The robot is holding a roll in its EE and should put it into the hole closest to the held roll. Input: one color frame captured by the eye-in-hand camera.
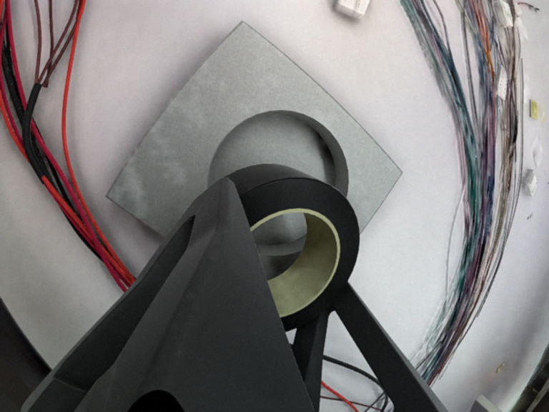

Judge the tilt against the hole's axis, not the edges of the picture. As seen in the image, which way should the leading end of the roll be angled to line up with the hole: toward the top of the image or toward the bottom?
bottom
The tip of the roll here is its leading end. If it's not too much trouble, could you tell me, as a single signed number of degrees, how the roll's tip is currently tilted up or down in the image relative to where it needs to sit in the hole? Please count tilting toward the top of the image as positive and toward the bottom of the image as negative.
+7°
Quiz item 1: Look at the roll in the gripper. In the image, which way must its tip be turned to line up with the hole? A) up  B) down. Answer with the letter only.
B
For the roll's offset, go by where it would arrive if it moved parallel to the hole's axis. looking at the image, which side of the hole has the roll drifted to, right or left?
left
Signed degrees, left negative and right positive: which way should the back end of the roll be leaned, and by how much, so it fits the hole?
-9°
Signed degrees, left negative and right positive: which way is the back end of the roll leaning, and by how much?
+9°
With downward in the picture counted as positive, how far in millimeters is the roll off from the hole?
+18.2 mm
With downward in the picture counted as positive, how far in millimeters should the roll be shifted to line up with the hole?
-18.2 mm
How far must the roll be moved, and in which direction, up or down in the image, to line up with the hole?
18.2 mm up
